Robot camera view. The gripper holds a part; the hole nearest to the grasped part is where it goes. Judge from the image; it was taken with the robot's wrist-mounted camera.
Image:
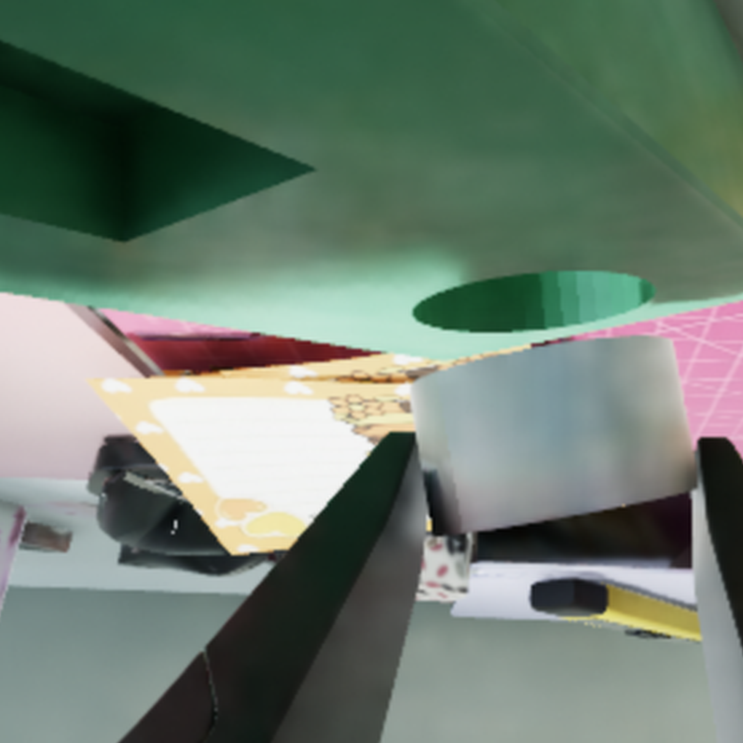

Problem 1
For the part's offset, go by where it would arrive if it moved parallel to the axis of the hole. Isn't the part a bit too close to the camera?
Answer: Yes

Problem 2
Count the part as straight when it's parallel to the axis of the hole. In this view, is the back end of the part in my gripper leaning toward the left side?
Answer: No

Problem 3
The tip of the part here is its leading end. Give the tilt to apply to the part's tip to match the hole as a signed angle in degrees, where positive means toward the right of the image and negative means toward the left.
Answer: +4°

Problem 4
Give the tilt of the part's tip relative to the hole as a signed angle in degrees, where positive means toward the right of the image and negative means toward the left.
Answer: -4°
